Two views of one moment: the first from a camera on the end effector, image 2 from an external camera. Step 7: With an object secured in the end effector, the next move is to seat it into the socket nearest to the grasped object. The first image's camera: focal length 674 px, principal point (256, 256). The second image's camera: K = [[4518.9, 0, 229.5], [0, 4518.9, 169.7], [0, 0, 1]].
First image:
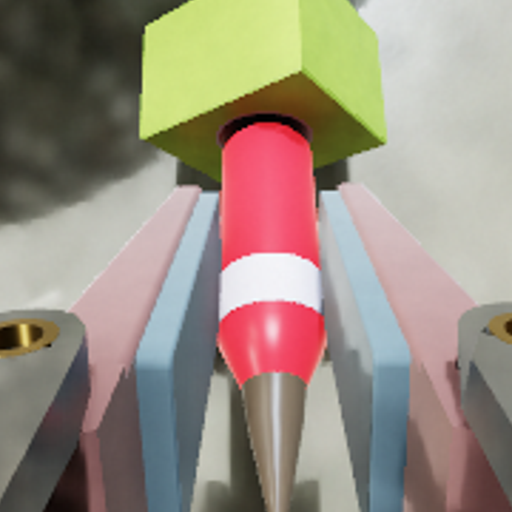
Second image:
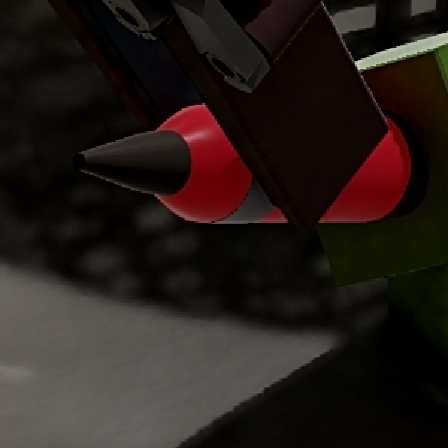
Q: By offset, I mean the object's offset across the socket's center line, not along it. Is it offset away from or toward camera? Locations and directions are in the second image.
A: Toward

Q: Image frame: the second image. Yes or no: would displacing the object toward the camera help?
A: No

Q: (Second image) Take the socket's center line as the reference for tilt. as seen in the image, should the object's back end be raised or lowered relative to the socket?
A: it should be lowered.

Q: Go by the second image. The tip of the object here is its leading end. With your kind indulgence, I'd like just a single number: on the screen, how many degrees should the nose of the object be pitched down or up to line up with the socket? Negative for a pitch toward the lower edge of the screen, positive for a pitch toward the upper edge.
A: +14°

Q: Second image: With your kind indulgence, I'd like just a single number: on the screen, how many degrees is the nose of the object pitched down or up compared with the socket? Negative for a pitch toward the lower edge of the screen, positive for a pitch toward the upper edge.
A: -14°

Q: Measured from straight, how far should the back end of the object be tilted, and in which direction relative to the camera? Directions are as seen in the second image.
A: 12°, away from the camera
